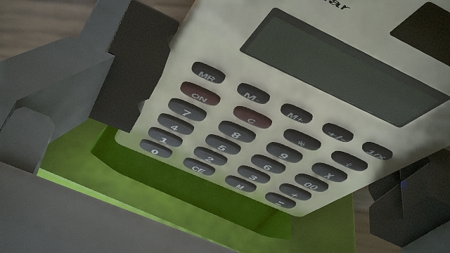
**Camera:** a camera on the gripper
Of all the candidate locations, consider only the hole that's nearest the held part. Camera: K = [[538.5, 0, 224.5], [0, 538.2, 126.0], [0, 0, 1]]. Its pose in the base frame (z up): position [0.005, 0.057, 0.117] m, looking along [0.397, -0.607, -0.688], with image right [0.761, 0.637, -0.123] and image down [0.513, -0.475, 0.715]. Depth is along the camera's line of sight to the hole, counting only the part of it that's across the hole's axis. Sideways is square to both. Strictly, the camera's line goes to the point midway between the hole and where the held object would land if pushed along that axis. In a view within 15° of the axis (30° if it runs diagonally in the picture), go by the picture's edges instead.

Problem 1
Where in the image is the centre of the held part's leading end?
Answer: [210, 172]
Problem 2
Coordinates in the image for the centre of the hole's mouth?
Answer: [199, 184]
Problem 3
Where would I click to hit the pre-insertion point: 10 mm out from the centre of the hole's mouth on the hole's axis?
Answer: [217, 166]
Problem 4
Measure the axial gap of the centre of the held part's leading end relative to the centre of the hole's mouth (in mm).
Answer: 7
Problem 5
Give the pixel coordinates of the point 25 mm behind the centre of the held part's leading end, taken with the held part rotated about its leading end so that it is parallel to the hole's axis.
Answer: [261, 118]
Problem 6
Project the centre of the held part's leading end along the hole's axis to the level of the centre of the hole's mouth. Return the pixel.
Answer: [198, 184]
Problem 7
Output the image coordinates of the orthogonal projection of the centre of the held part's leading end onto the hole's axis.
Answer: [210, 172]
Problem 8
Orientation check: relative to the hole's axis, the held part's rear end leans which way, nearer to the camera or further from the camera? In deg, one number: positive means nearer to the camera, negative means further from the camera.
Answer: 14
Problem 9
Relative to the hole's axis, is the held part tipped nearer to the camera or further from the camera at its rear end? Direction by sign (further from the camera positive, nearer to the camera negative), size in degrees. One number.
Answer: -14
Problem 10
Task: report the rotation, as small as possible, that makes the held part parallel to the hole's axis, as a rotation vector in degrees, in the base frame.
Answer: [-14, -2, -3]
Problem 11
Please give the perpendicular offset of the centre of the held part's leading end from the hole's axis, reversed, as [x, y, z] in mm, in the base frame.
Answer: [0.2, 0.0, 0.1]
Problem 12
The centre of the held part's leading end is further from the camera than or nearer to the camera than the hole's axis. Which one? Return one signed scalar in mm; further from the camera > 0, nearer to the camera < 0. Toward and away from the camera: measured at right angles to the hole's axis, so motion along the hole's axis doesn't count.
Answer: 0
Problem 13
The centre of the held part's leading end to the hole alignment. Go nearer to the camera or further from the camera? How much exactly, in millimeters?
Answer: 0 mm
